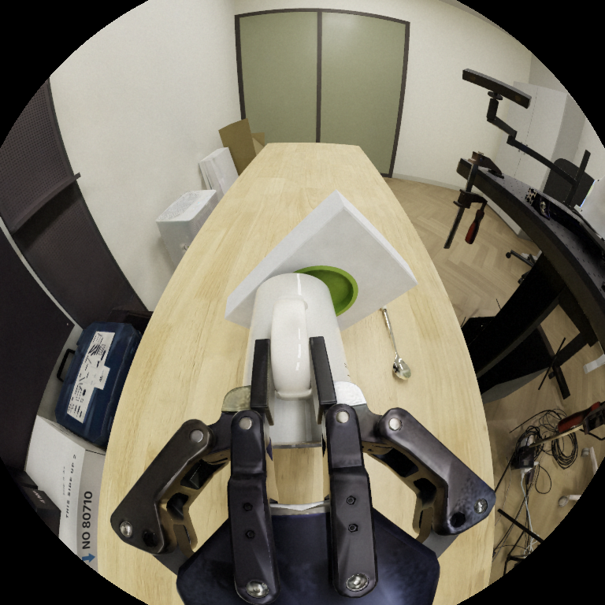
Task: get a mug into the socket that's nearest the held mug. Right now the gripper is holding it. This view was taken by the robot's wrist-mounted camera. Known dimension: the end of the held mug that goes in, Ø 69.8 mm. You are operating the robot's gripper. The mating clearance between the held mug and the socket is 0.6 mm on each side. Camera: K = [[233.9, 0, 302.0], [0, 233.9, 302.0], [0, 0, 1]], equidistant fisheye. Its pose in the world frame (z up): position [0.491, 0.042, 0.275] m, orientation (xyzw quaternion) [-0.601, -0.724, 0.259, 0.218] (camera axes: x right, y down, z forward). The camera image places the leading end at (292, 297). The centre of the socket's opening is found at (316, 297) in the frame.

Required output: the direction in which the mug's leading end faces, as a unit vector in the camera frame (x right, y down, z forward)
[-0.06, -0.80, 0.60]

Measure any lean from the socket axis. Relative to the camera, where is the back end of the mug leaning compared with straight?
Away from the camera

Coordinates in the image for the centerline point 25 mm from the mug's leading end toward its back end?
(293, 320)

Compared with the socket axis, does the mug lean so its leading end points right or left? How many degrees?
1 deg right

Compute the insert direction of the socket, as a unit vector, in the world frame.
[-0.97, -0.26, 0.00]

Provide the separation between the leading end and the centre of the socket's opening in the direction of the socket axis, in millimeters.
2.2

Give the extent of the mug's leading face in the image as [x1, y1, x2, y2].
[256, 271, 329, 318]

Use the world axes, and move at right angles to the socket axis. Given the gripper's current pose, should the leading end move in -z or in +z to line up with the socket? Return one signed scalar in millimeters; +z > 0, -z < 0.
-4.3

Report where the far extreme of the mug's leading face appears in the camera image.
(296, 318)

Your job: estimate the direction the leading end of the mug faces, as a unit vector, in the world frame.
[-0.97, -0.24, 0.04]

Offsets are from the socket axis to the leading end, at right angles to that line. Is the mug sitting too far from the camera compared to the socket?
No

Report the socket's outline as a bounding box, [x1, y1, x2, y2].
[278, 269, 353, 319]

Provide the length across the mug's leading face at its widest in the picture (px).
74

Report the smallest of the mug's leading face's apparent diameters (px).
46

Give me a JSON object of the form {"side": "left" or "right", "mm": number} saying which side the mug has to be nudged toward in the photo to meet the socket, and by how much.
{"side": "right", "mm": 21.8}

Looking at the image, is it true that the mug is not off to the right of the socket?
Yes

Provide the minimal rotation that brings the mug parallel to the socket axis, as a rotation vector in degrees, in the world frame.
[1, -2, 1]
